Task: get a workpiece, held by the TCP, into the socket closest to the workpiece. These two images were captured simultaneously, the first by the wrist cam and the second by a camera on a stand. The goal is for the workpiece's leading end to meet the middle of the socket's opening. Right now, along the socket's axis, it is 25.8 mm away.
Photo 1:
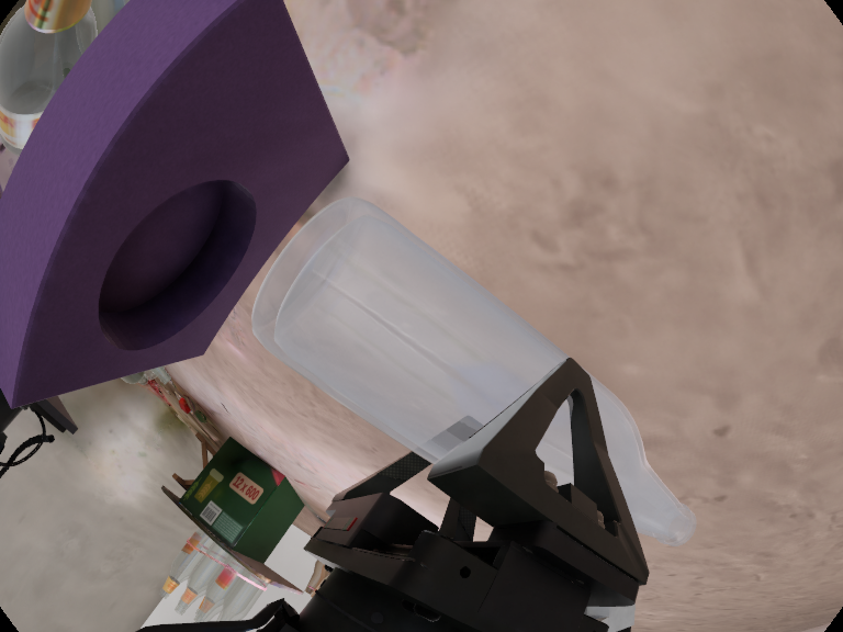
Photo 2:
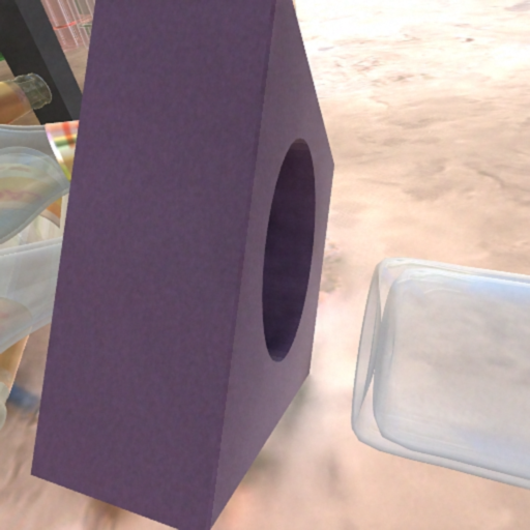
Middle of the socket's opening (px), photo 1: (183, 271)
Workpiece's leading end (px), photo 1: (303, 263)
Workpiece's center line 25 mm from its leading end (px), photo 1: (352, 300)
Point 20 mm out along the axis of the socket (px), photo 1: (218, 307)
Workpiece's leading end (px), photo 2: (363, 343)
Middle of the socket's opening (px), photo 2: (295, 252)
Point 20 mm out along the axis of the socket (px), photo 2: (355, 258)
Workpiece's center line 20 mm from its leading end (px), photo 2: (418, 354)
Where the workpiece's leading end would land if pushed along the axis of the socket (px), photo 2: (299, 332)
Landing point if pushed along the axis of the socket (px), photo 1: (260, 226)

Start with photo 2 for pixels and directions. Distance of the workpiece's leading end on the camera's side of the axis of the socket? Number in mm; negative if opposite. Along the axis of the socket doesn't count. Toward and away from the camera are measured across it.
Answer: -28.3

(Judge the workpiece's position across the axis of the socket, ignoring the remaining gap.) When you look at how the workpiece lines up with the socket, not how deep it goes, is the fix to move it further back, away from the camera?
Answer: No

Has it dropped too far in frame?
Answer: Yes

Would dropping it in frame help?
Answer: No

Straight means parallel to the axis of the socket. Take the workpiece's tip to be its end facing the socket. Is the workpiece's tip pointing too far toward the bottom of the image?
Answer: No

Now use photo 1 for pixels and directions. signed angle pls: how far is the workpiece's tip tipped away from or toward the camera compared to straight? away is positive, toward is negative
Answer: -2°

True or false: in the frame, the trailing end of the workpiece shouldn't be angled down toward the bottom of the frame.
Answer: False
